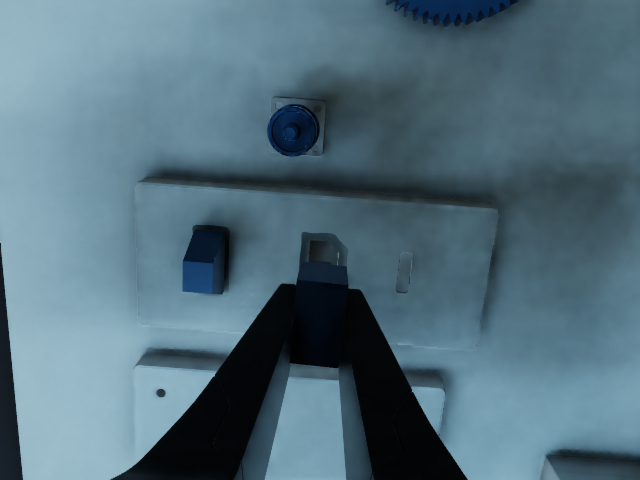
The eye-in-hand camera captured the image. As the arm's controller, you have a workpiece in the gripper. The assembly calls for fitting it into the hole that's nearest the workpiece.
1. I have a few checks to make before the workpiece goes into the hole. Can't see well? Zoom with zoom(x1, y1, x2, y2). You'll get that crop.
zoom(240, 190, 430, 380)
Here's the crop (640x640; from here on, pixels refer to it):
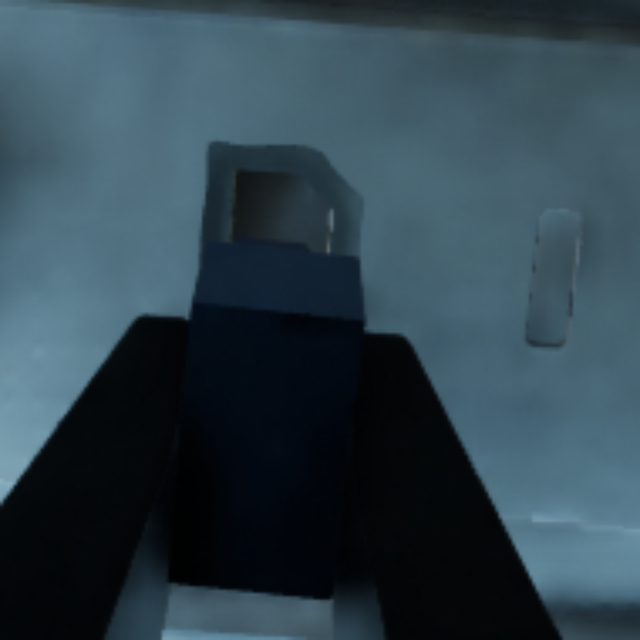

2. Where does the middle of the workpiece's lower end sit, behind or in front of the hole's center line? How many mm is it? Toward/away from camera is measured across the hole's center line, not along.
1.8 mm in front

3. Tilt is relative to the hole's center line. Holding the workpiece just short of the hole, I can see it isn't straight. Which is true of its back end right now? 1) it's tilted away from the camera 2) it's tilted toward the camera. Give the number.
2

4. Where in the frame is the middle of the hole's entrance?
(278, 263)

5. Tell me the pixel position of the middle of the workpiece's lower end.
(271, 334)

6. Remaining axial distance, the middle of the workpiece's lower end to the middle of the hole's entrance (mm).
24.5 mm

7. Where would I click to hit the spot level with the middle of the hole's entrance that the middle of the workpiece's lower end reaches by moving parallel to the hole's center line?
(277, 245)
